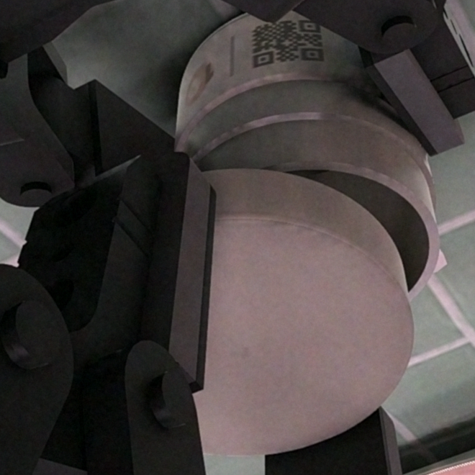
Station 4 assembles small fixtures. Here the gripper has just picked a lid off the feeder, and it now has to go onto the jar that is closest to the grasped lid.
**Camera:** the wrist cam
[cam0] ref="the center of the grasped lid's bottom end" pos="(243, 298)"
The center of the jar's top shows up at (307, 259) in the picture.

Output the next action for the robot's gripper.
Swing the lid's rear end 7° away from the viewer, pivoting on its leading end. Move the lid 11.0 mm to the right. Then guide it straight on.
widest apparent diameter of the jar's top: 268 px
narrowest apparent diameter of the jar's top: 177 px
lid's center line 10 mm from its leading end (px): (242, 344)
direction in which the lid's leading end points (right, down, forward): [-0.06, -0.58, 0.81]
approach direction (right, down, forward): [-0.07, -0.67, 0.74]
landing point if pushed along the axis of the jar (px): (243, 259)
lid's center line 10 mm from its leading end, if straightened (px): (243, 349)
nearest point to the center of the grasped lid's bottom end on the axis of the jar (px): (310, 298)
